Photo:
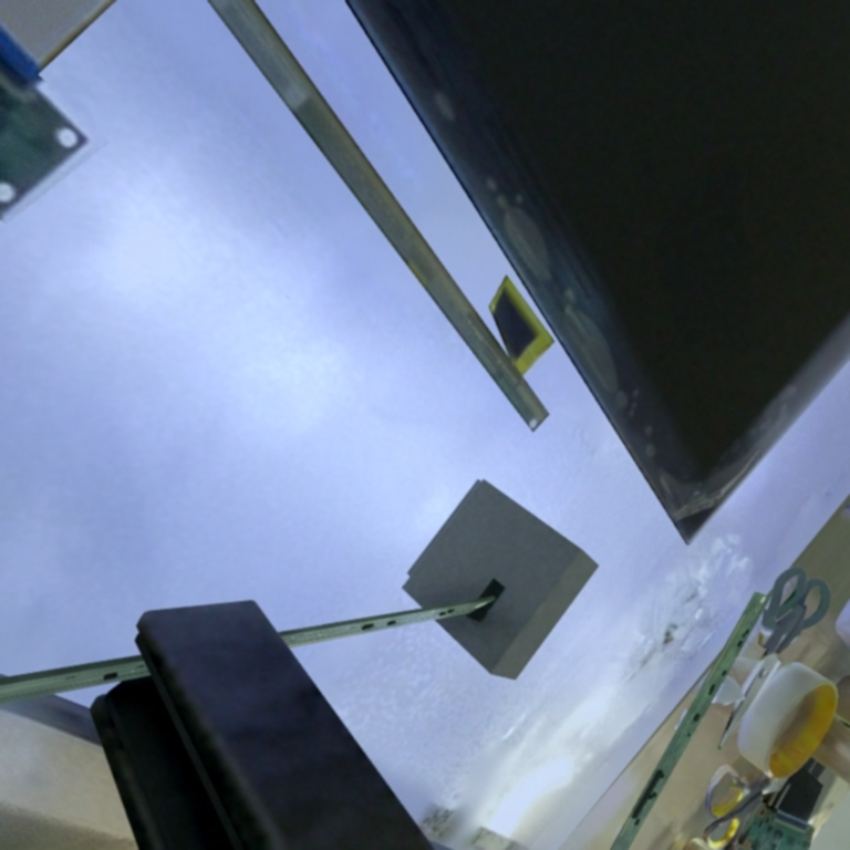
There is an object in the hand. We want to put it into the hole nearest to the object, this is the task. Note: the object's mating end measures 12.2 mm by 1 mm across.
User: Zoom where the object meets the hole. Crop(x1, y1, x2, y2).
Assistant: crop(410, 540, 530, 660)
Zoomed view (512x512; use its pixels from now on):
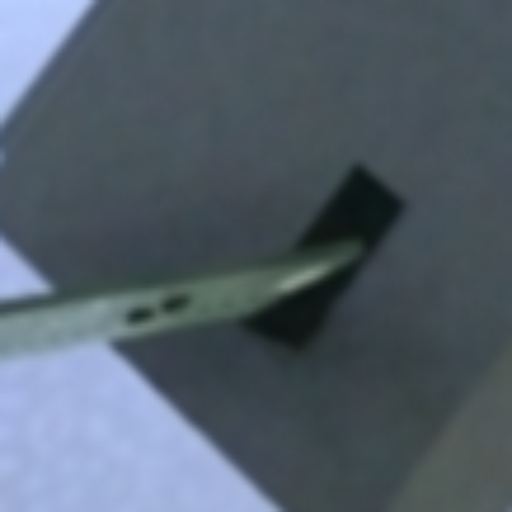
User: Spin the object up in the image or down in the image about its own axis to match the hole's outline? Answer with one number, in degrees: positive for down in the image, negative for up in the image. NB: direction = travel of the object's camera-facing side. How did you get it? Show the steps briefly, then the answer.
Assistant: Across its leading end, its midline runs from [302, 270] to [307, 282]
Matched to the hole, that would run from [300, 272] to [309, 280]
So it's rolled about 30° down in the image
Final answer: -30
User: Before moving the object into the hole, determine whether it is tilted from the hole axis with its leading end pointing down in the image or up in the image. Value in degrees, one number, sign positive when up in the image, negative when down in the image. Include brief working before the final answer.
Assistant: Leading end at [305, 276]
30 mm back along its center line: [94, 315]
If it were straight, that would be at [148, 205]
The difference has a component of 123.2 px down in the image
At about 14.11 px/mm, that's 123.2 / 14.11 = 8.7 mm
Its tail end leans asin(8.7 / 30) = 17° that way, so its leading end points up in the image
Final answer: 17
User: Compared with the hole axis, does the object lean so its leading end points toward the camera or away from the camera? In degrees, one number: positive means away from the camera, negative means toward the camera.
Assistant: -2
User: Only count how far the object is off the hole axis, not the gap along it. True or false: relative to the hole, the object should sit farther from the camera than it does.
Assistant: True
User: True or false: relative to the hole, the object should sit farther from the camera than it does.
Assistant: True
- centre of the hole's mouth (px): [321, 265]
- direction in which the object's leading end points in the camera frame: [0.59, 0.13, 0.80]
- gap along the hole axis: 3.8 mm
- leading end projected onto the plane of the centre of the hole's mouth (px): [322, 284]
